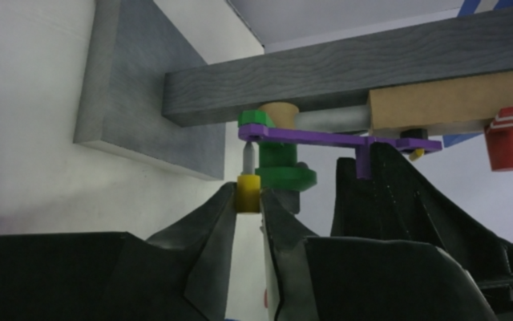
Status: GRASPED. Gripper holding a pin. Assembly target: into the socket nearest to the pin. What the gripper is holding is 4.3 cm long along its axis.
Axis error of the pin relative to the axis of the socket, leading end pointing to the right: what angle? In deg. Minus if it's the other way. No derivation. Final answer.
-1
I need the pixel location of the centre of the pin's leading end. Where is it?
[249, 141]
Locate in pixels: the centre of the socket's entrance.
[253, 137]
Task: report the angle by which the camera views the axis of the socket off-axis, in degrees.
73
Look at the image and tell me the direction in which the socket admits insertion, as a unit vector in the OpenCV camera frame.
[0.01, -0.98, 0.21]
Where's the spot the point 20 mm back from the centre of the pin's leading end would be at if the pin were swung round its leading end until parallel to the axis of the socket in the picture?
[248, 174]
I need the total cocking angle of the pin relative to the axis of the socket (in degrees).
5
